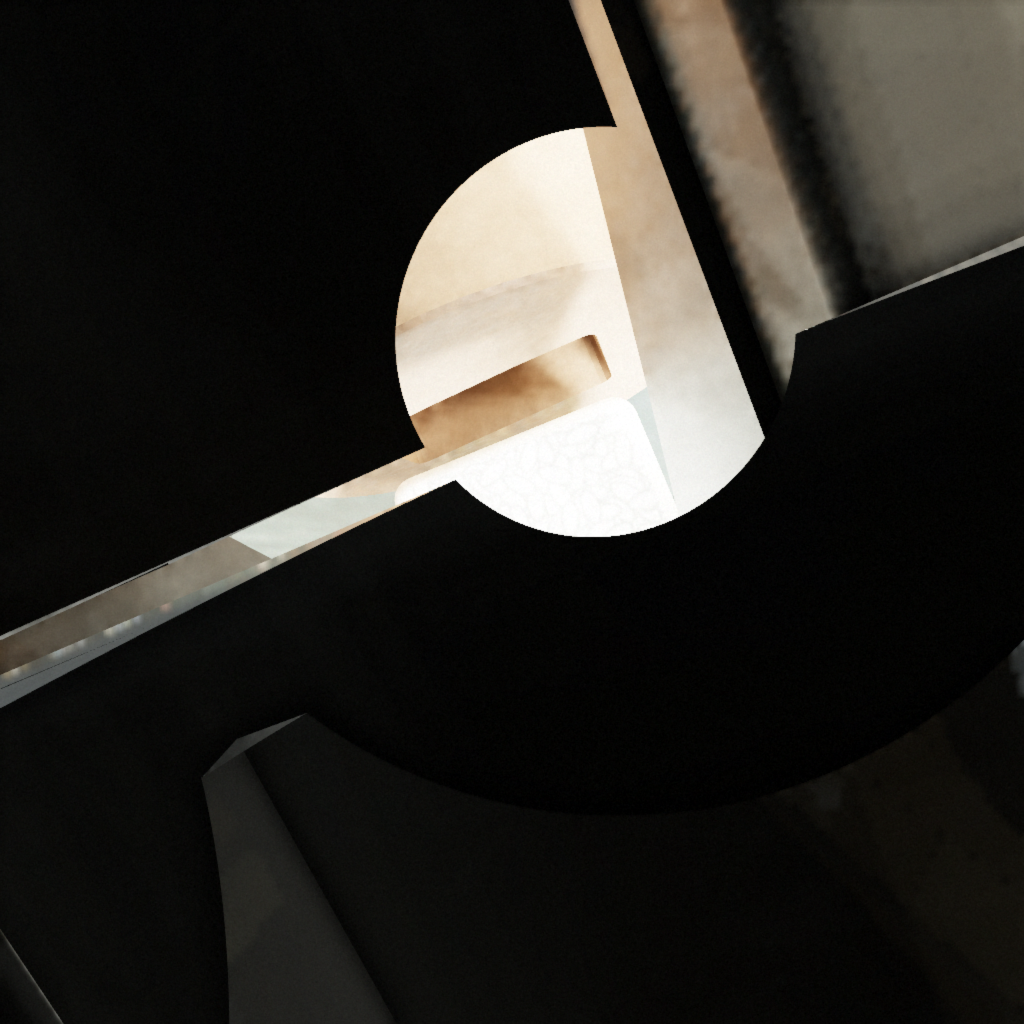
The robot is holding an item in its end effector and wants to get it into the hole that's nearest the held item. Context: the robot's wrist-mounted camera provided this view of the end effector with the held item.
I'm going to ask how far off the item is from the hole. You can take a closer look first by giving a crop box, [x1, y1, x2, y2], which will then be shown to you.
[300, 230, 720, 650]
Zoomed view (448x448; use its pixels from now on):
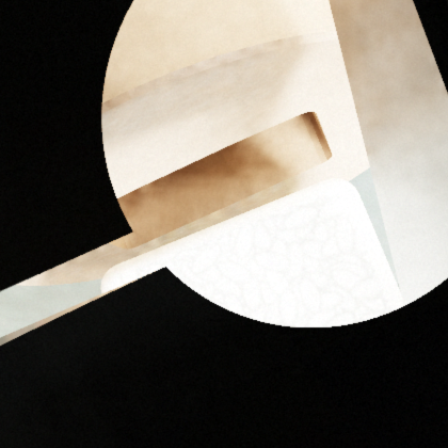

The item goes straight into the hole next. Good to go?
No. Roll the item 6 deg counterclockwise, as seen from its back end. Then push it straight in.

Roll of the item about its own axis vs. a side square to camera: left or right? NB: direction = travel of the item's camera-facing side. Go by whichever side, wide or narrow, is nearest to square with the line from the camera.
left
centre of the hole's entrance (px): (207, 188)
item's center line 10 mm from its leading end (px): (254, 302)
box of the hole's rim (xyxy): [59, 105, 333, 250]
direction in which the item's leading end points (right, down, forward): [-0.35, -0.92, 0.16]
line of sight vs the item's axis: 76 deg
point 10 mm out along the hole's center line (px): (232, 251)
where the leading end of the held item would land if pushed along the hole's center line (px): (209, 187)
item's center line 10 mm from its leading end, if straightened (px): (254, 302)
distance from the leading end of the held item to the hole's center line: 0.4 mm
